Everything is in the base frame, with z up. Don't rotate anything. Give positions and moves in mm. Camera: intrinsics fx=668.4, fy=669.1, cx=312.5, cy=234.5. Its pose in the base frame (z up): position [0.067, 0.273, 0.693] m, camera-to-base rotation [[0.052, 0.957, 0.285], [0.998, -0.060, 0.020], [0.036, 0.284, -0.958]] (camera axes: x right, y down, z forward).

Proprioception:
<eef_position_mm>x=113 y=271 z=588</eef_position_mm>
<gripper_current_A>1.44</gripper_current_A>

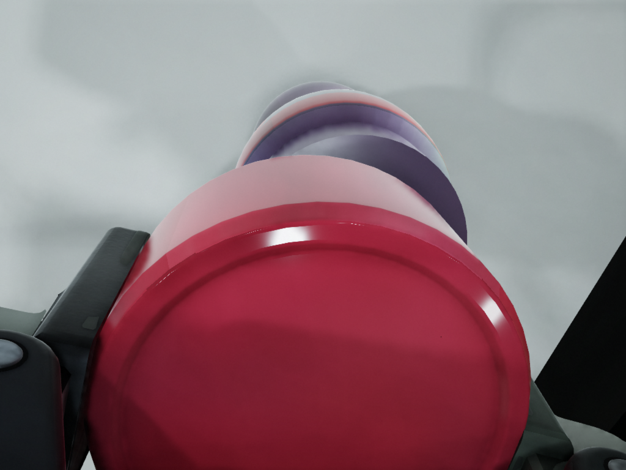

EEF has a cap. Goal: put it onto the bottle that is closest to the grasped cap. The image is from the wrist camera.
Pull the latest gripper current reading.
1.44 A
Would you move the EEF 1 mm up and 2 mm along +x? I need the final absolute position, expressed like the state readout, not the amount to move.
x=115 y=271 z=589
